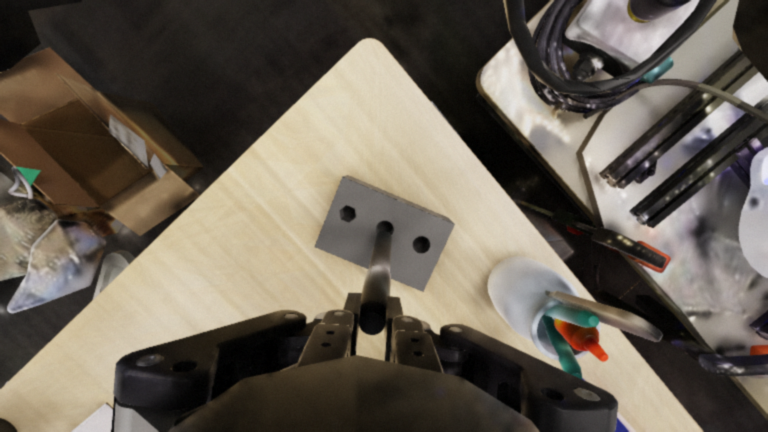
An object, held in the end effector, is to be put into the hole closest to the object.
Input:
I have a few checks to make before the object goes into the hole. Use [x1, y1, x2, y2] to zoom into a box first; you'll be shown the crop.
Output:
[340, 190, 440, 290]
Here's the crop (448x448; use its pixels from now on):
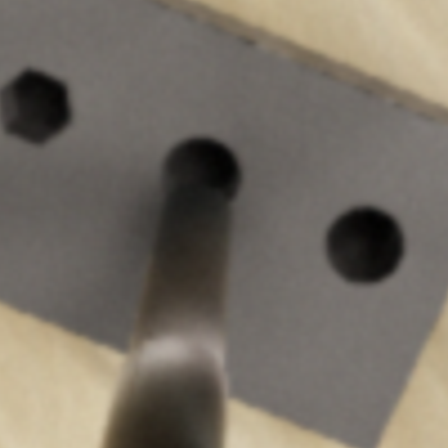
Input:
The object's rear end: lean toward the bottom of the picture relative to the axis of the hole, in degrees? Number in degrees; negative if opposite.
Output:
+6
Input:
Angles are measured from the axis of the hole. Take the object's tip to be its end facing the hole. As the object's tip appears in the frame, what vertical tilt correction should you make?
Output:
Tip tilted down
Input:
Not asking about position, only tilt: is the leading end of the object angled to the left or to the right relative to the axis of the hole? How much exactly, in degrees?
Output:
Right, 1 degree
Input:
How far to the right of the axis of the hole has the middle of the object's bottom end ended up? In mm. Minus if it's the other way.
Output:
-1
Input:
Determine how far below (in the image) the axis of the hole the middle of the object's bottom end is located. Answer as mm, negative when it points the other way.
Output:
+7
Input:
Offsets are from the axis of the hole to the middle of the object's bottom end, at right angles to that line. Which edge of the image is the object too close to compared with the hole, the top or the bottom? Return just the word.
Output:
bottom
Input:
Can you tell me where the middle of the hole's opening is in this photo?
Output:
x=200, y=176
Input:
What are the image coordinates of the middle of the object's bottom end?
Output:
x=196, y=216
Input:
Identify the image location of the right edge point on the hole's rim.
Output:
x=240, y=177
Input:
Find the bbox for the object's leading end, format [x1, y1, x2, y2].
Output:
[159, 180, 233, 250]
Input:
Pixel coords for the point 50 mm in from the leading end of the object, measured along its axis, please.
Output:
x=182, y=310
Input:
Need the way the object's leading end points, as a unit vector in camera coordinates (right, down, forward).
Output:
[0.04, -0.25, 0.97]
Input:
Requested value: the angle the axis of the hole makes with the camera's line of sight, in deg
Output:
12 degrees
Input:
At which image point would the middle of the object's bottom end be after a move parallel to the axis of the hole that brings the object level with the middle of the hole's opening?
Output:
x=196, y=210
